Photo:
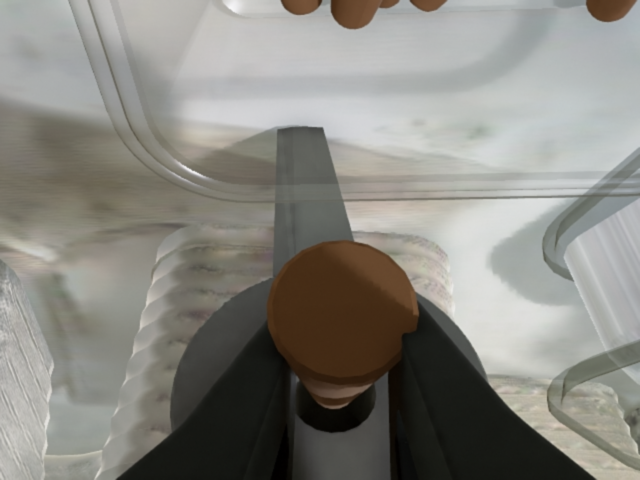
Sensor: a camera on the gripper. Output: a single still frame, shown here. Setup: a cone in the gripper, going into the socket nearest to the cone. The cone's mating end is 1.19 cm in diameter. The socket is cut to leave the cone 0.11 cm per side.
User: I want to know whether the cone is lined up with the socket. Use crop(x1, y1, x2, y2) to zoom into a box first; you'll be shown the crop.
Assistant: crop(170, 90, 560, 480)
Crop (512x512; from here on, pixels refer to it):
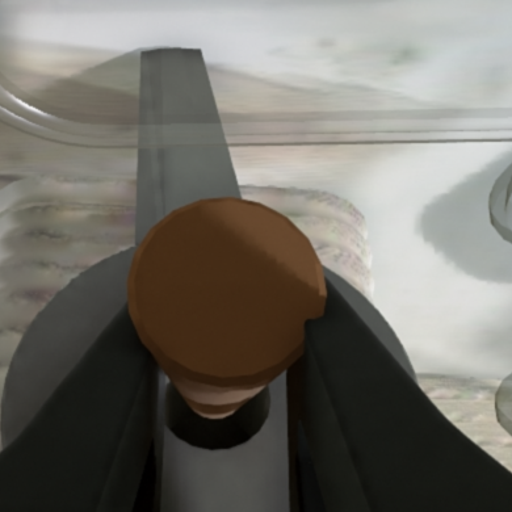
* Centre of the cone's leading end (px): [214, 389]
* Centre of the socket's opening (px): [213, 396]
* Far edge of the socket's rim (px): [218, 347]
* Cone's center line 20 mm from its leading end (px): [219, 347]
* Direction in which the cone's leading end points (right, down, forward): [-0.01, 0.41, 0.91]
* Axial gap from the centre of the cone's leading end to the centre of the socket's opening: 0.7 mm
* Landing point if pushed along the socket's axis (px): [213, 392]
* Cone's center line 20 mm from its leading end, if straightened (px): [222, 297]

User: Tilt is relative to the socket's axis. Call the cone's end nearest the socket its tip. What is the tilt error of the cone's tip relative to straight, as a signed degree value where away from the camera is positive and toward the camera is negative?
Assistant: +17°

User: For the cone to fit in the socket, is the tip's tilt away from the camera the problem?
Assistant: Yes

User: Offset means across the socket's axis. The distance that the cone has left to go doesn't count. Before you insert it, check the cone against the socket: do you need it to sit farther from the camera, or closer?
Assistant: Closer

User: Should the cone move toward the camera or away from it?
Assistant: toward
